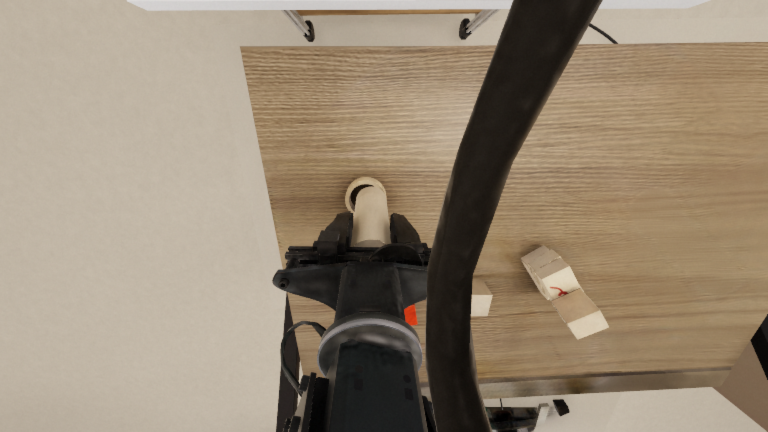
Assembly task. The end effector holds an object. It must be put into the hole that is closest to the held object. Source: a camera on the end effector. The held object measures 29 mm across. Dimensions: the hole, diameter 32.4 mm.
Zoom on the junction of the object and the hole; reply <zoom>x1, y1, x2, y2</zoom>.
<zoom>320, 150, 430, 260</zoom>
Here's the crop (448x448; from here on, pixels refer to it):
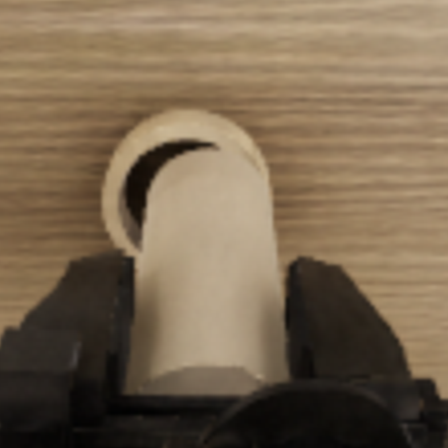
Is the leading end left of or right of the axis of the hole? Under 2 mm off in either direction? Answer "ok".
right
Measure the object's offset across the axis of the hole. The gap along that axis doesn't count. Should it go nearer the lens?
No
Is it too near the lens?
Yes
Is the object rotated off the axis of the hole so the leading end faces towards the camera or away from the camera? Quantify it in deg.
towards, 6.5°
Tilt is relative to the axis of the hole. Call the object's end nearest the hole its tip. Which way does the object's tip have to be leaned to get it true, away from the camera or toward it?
Away
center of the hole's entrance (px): x=187, y=206
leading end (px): x=209, y=205
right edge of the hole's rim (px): x=255, y=210
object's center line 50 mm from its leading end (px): x=208, y=312
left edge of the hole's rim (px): x=118, y=201
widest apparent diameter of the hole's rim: 136 px
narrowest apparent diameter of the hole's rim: 128 px
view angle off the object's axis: 24.5°
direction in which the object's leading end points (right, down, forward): [-0.04, -0.47, 0.88]
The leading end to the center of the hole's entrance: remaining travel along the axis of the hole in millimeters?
Unclear at this size: about 0 to 22 mm. A closer look would settle it.
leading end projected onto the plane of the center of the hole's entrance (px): x=209, y=199
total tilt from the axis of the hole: 6.6°
